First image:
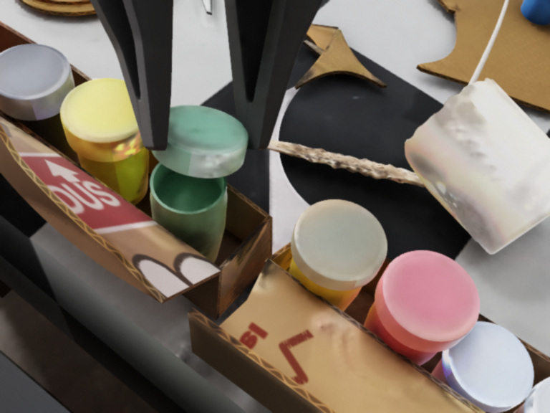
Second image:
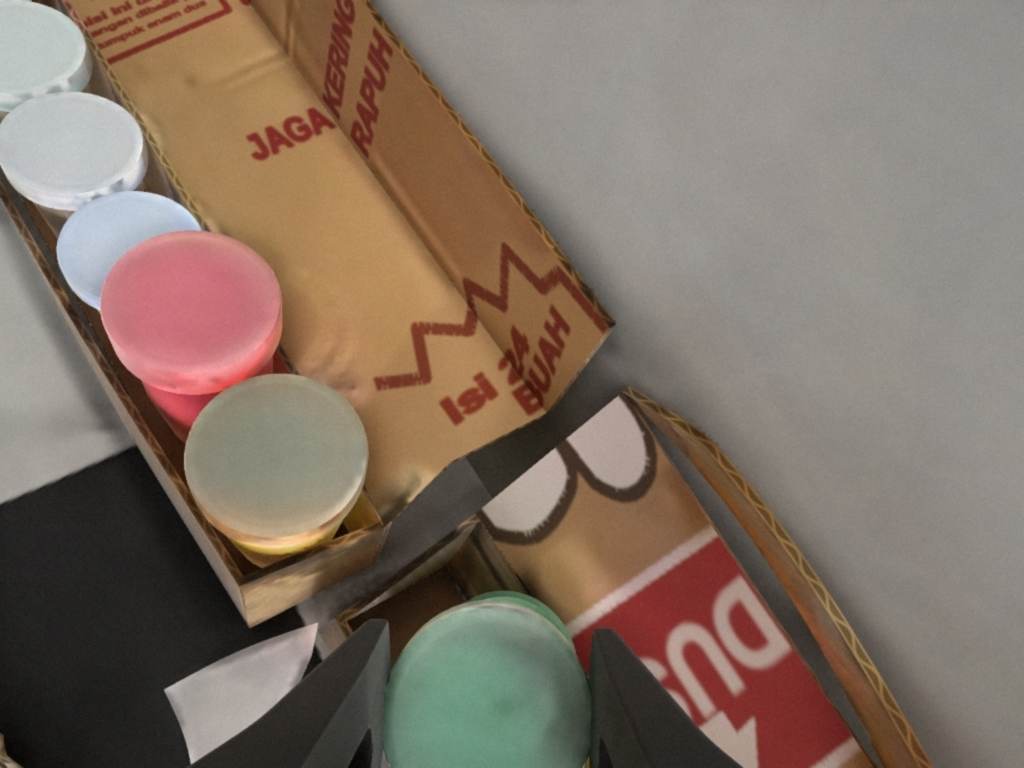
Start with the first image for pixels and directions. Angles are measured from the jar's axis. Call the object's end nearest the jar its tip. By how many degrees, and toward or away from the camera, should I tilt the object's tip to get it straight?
19 degrees, away from the camera.
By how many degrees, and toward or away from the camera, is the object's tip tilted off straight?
19 degrees, toward the camera.
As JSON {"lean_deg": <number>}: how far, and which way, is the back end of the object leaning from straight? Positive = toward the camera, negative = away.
{"lean_deg": -19}
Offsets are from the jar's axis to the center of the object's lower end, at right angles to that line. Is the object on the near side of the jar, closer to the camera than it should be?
No
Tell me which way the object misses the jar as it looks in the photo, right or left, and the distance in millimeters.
Right, 3.1 millimeters
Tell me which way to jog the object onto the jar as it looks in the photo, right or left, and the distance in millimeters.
Left, 3.1 millimeters
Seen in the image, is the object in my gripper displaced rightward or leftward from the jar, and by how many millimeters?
Rightward, 3.1 mm
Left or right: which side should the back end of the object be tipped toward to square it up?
Left
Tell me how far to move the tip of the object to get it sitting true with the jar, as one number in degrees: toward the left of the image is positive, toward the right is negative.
-8°
